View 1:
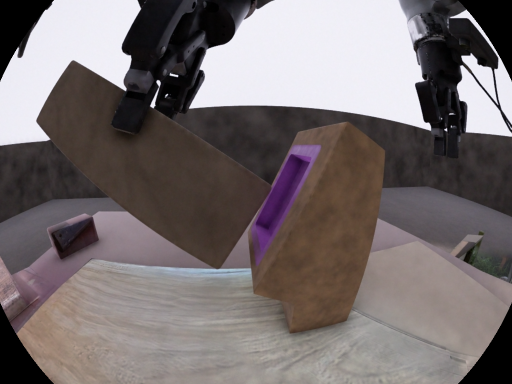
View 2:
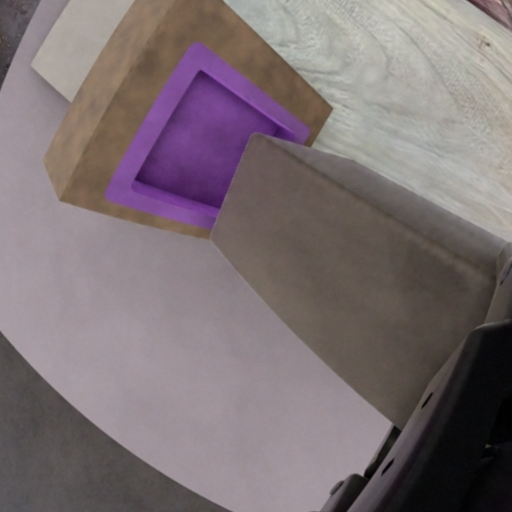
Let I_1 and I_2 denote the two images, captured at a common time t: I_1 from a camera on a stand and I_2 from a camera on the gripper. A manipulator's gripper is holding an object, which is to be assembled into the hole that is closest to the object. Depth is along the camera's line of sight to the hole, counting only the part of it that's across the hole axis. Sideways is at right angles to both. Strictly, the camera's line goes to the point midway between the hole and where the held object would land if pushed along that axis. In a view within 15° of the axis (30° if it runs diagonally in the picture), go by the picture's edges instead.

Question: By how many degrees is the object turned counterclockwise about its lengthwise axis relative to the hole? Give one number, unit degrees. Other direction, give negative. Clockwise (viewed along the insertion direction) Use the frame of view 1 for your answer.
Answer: 12
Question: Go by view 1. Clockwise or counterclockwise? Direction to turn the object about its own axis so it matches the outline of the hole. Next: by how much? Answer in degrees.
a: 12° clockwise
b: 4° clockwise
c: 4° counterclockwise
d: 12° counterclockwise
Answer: a
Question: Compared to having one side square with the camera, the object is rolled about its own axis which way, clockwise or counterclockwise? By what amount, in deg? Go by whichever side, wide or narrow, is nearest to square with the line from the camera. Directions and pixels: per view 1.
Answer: Clockwise, 7°
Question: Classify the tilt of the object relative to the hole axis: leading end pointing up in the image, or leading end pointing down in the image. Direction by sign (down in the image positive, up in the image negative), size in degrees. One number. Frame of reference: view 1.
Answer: 9
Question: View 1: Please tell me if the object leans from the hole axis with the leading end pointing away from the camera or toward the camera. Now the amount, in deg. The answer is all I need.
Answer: Away, 1°
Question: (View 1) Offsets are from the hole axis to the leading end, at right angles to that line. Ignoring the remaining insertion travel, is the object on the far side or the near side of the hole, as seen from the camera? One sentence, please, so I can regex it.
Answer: It is on the far side.
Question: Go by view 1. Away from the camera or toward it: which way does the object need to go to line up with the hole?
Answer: toward
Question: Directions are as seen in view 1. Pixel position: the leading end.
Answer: (241, 223)
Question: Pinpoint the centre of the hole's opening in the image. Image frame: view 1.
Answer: (278, 197)
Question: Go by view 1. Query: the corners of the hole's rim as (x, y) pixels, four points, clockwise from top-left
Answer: (290, 153), (312, 157), (261, 253), (255, 223)
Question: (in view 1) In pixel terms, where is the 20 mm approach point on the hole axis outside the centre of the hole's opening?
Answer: (254, 186)
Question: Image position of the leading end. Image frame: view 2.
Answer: (286, 196)
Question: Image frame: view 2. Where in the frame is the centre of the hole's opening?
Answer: (224, 159)
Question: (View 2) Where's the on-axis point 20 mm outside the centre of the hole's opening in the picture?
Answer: (255, 181)
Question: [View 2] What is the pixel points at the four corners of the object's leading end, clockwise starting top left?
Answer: (250, 129), (352, 159), (313, 242), (206, 238)
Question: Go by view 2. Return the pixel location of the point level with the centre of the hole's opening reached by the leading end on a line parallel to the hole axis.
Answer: (263, 180)
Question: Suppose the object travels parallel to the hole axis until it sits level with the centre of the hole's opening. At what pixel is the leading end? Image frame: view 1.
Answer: (260, 230)
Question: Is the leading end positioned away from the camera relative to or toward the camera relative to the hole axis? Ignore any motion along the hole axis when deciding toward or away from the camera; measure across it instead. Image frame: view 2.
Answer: Away
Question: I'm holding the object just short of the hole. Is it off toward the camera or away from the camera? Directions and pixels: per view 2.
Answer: It's off away from the camera.
